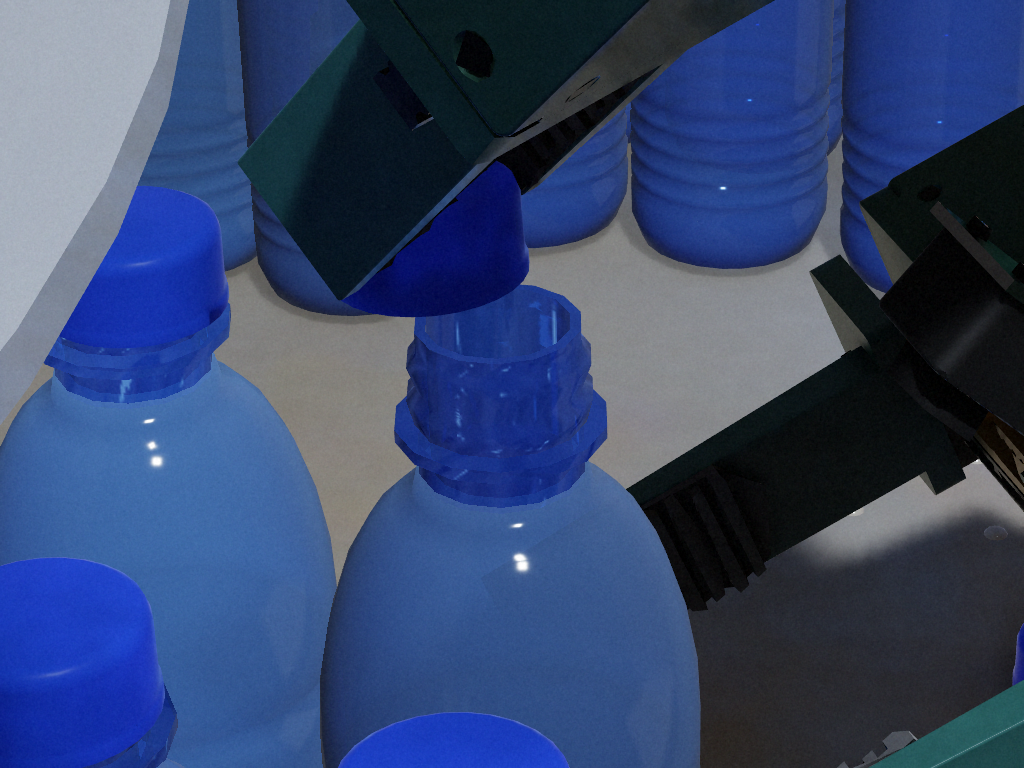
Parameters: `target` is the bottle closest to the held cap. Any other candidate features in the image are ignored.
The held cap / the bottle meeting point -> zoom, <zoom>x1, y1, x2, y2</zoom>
<zoom>50, 10, 620, 580</zoom>
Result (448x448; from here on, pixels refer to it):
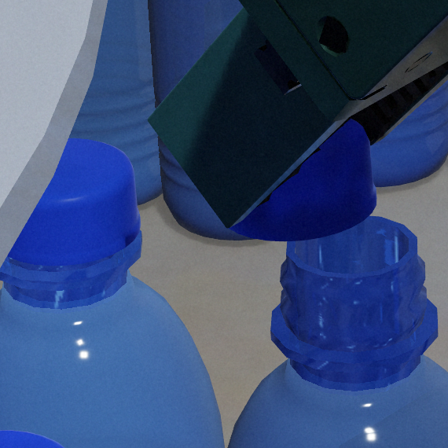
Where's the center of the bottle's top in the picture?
(351, 245)
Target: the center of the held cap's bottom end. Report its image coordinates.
(298, 206)
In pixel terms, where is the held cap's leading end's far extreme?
(298, 173)
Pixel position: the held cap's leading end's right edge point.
(377, 199)
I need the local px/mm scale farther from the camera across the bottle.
2.6
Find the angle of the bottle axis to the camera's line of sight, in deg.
61
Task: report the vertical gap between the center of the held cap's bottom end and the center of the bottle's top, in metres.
0.0028
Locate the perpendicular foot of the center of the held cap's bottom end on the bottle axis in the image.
(351, 231)
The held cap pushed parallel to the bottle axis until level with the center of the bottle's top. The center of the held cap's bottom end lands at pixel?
(299, 219)
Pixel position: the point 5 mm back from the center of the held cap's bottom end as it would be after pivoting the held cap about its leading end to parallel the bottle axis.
(297, 182)
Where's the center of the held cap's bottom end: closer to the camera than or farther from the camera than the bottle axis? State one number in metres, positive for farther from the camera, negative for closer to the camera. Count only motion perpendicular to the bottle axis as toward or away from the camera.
0.0107
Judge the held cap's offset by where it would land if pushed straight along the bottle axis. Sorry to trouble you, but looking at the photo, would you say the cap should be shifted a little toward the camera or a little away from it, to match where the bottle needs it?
toward
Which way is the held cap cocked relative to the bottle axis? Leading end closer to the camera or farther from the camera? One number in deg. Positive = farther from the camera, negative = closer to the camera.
-2
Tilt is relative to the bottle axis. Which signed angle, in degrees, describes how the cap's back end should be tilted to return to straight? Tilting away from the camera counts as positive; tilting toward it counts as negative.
-2°
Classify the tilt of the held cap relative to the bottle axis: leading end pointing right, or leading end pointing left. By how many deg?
3° right
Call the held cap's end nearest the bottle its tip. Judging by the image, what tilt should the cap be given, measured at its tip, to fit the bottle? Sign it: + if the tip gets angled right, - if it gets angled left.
-3°
